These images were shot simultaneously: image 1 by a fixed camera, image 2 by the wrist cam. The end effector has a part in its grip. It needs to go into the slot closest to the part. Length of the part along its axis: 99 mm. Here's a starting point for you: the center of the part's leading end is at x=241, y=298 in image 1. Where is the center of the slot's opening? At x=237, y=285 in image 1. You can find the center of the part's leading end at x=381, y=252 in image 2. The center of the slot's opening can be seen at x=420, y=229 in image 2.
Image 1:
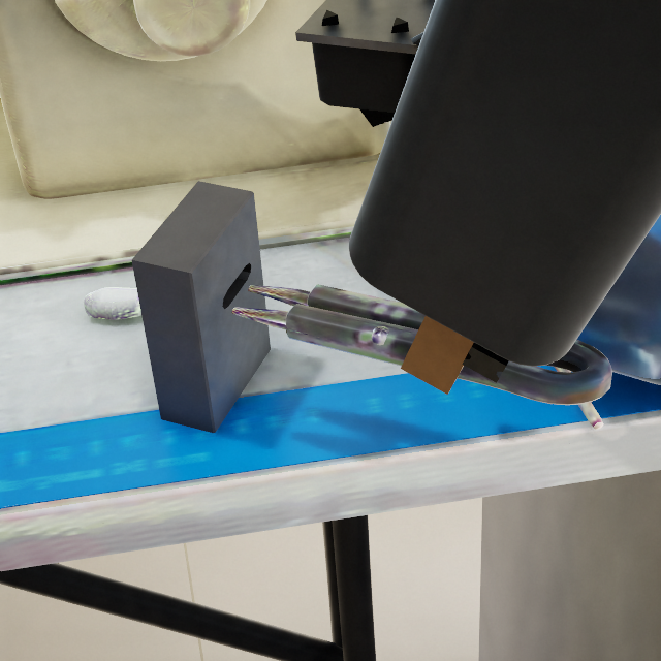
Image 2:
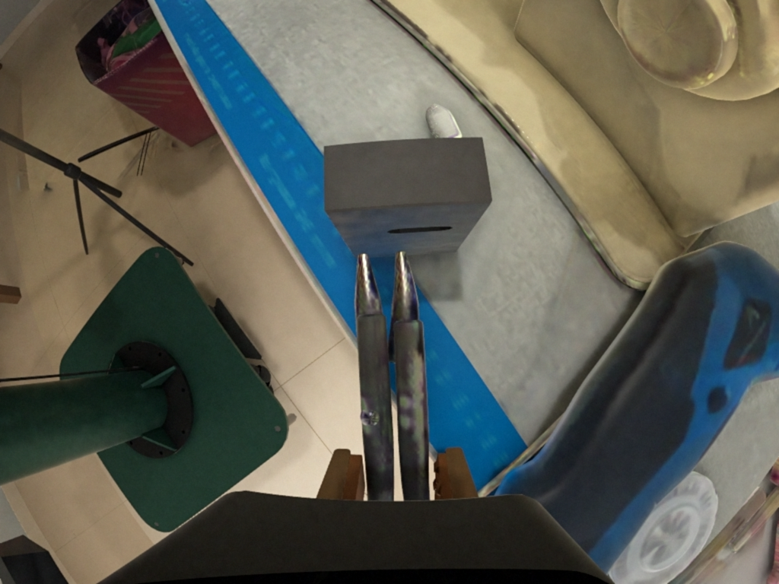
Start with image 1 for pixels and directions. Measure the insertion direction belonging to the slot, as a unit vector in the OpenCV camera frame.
[-0.92, -0.21, 0.32]
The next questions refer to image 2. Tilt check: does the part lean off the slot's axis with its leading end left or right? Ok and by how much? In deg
0°
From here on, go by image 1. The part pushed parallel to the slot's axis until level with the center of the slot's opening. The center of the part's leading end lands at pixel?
x=218, y=293
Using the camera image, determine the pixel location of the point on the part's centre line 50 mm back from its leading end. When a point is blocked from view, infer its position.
x=418, y=339
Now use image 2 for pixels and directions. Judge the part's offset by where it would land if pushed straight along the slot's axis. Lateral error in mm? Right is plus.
-10.6 mm
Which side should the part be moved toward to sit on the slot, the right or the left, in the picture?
right
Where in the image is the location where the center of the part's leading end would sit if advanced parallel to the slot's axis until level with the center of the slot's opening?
x=380, y=227
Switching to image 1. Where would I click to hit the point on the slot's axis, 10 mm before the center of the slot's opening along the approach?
x=270, y=293
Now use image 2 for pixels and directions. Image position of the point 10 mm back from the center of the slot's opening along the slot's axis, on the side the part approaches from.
x=422, y=265
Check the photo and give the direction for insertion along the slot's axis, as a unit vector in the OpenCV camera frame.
[-0.06, -0.99, 0.10]
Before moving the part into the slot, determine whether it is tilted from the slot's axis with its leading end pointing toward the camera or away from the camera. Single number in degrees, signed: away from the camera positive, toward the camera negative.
0
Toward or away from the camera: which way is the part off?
Toward the camera
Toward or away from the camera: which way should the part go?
Away from the camera
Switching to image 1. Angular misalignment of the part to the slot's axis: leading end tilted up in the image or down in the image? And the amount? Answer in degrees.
0°
